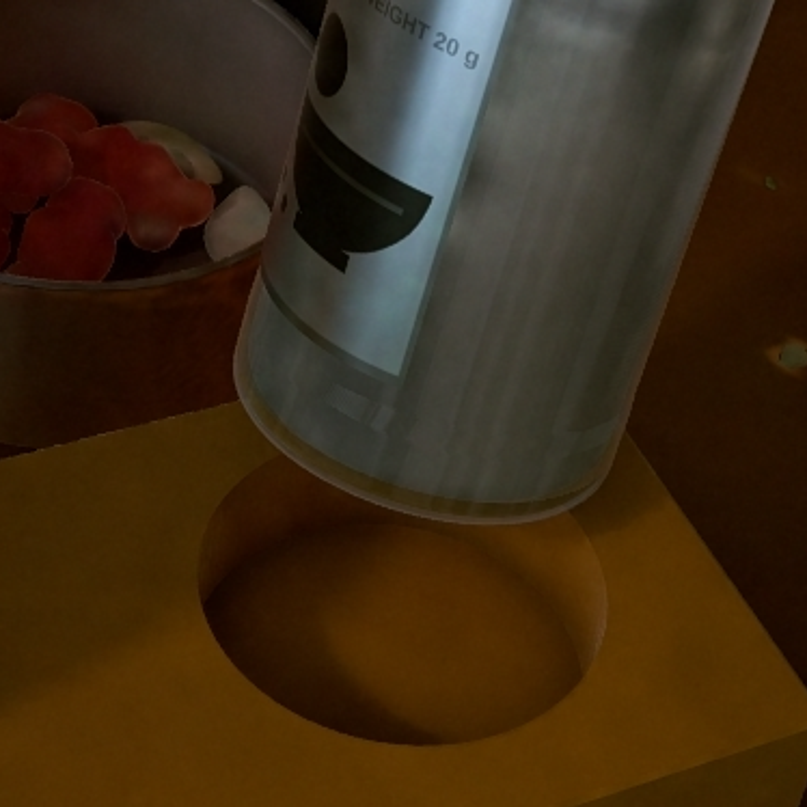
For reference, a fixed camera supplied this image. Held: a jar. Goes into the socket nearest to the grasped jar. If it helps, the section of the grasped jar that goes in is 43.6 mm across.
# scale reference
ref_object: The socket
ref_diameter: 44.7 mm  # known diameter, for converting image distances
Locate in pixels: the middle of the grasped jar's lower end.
[419, 420]

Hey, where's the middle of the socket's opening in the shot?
[403, 581]

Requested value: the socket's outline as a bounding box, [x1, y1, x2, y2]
[197, 432, 607, 745]

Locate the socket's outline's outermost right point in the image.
[606, 618]

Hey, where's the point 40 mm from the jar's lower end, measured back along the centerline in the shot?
[518, 101]

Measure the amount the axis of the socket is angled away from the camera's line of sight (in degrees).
41.8°

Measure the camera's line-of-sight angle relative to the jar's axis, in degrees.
60.4°

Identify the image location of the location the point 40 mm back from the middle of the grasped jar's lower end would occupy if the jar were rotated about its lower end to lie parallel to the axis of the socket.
[469, 143]

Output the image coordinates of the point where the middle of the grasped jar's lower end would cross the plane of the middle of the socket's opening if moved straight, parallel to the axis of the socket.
[412, 457]

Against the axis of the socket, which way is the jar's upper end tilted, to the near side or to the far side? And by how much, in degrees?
Far side, 15.0°

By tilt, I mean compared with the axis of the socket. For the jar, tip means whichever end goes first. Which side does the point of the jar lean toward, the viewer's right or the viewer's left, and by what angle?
The viewer's left, 6.1°

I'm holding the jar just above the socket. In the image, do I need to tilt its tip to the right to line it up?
Yes

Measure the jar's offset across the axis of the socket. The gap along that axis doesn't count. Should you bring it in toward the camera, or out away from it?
In toward the camera

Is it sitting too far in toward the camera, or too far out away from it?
Too far out away from it

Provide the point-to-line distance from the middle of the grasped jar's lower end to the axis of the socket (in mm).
18.8 mm
